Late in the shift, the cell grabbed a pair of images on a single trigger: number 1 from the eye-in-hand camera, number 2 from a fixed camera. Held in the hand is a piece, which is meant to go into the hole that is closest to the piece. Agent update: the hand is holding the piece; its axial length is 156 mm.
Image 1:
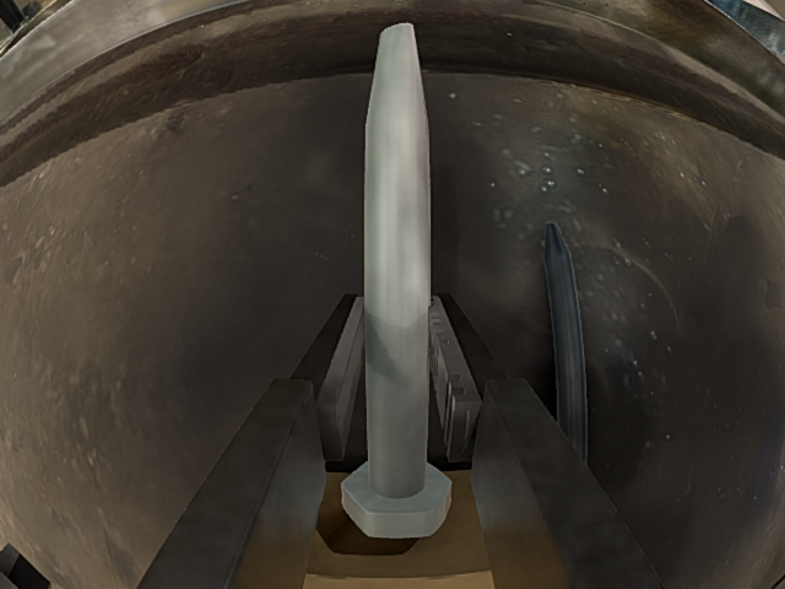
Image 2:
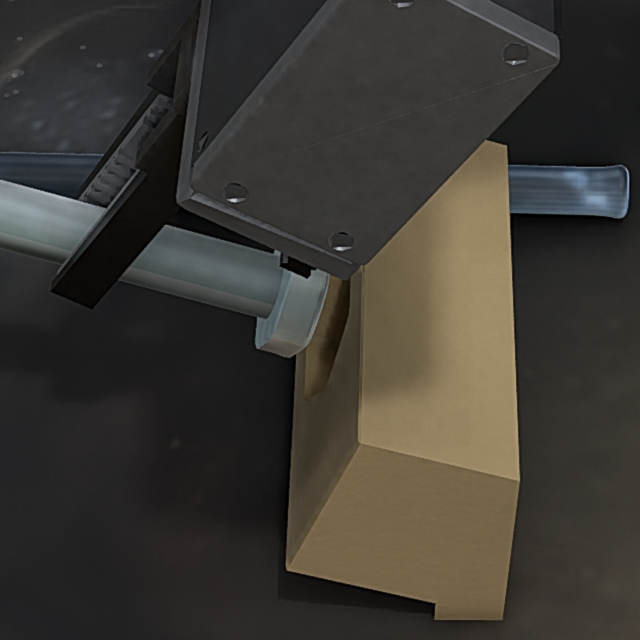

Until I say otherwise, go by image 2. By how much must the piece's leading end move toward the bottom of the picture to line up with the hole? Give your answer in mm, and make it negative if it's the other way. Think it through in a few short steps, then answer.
Leading end at x=316, y=299, hole at x=327, y=329
Gap along the axis ≈ 3.7 mm
Pushed straight in, it lands at x=329, y=302
Its miss has a component of 26.5 px toward the top of the picture
Scale that way ≈ 3.7 px/mm
Offset = 26.5 / 3.7 = 7.2 mm
Answer: 7.2
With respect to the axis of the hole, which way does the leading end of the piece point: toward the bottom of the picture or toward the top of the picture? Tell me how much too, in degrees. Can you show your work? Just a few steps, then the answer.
Leading end at x=316, y=299
50 mm back along its center line: x=138, y=251
If it were straight, that would be at x=138, y=254
The difference has a component of 2.9 px toward the top of the picture
At about 3.75 px/mm, that's 2.9 / 3.75 = 0.8 mm
Its back end leans asin(0.8 / 50) = 1° that way, so its leading end points toward the bottom of the picture
Answer: 1 degree down
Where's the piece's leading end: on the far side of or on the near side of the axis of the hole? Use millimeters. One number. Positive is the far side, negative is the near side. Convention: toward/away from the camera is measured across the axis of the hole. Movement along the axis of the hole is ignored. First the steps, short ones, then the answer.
Image 2: leading end at x=316, y=299, hole at x=327, y=329
Image 1: leading end at x=397, y=510, hole at x=369, y=517
Let g be the gap along the axis, d the offset away from image 2's camera, and s the offset downward in image 2
s ≈ -7.2 mm
In image 2 it looks 5.0 mm out along the axis: 0.97 g + 0.23 d = 5.0
In image 1 it looks 9.1 mm across the axis (right is positive): 0.75 d - 0.66 s = 9.1
Solving: g = 3.8 mm, d = 5.8 mm
Answer: 5.8
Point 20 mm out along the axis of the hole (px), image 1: x=366, y=470
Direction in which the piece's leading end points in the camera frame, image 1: [0.00, 1.00, 0.07]
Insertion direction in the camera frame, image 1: [0.02, 1.00, 0.06]
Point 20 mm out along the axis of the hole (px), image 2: x=256, y=311
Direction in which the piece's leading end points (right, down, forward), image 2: [0.94, 0.25, 0.22]
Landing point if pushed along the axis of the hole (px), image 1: x=397, y=518
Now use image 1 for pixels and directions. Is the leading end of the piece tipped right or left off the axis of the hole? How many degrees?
1 degree left
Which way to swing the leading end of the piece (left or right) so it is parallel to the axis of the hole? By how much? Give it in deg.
1 degree right
